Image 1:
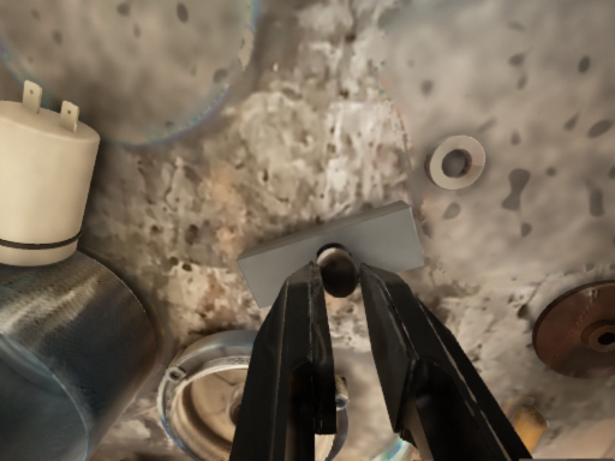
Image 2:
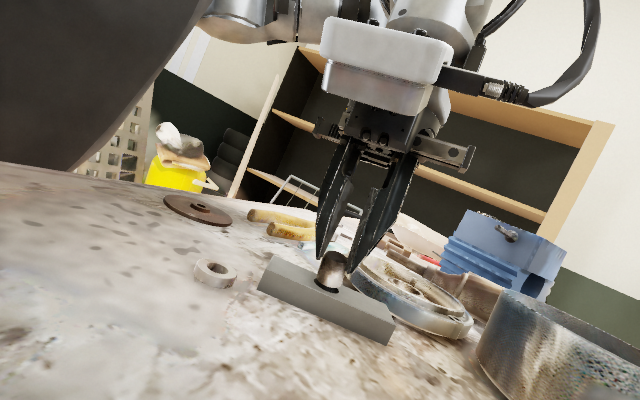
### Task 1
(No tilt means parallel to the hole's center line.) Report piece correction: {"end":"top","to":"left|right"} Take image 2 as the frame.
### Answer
{"end":"top","to":"right"}
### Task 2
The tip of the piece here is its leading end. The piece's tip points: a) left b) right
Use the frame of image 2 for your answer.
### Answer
b
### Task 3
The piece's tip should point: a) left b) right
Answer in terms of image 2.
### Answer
a
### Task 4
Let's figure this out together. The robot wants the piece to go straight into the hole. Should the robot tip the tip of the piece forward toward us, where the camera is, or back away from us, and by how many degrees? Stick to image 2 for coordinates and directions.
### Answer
Forward toward us, 10 degrees.
